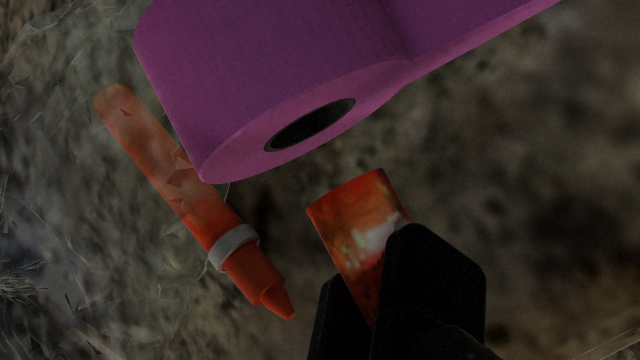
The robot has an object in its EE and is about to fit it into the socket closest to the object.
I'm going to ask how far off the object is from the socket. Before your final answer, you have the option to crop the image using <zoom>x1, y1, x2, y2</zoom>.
<zoom>160, 50, 430, 320</zoom>
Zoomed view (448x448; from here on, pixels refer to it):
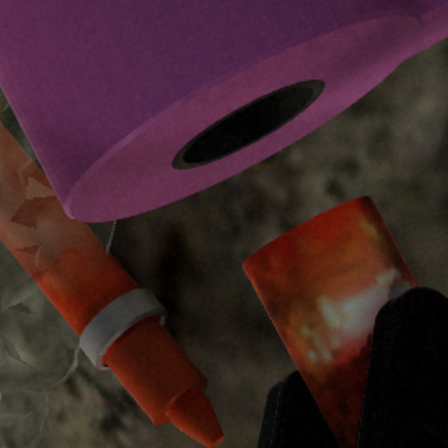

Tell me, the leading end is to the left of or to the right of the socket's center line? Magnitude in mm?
0.0 mm

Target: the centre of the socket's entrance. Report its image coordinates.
(248, 125)

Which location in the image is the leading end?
(306, 231)

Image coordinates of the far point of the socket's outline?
(256, 139)

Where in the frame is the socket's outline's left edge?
(183, 161)

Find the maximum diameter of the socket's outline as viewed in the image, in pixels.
149 px

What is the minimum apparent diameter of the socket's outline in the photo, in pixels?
33 px

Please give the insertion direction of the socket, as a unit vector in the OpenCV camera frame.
[-0.47, -0.87, 0.15]

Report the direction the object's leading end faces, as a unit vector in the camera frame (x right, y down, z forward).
[-0.47, -0.87, 0.15]

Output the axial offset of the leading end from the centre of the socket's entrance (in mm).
16.4 mm

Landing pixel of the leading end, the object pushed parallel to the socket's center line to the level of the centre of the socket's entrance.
(246, 122)

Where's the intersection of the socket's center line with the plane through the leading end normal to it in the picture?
(307, 233)
